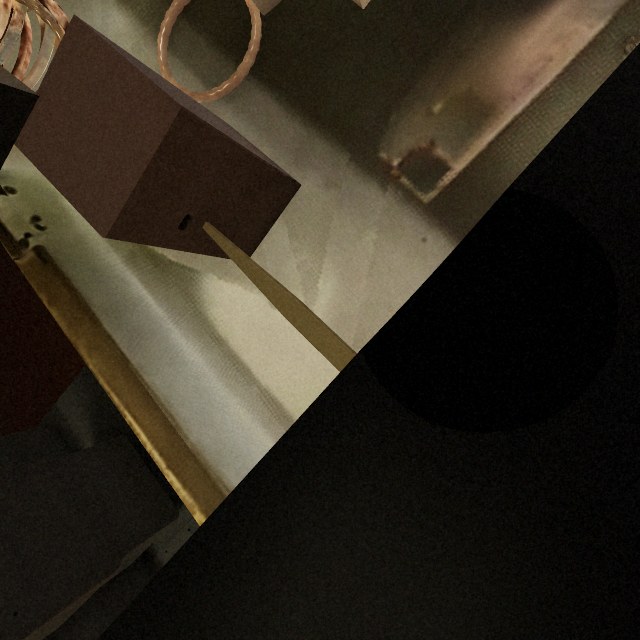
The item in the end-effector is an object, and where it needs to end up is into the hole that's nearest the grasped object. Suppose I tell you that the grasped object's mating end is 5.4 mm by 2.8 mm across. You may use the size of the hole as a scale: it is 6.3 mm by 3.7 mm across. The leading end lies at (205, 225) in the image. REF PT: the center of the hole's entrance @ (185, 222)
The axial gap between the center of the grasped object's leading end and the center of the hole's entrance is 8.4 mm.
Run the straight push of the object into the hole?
No. Shift the object 0.4 cm toward the bottom of the picture and 0.3 cm away from the viewer. Then push it straight in.
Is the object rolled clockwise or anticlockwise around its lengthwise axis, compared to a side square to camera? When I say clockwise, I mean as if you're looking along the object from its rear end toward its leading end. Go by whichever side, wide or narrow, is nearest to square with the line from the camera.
Anticlockwise
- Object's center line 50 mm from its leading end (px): (311, 327)
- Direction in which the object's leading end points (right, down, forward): [-0.71, -0.67, 0.23]
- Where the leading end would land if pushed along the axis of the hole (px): (189, 209)
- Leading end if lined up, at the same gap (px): (201, 237)
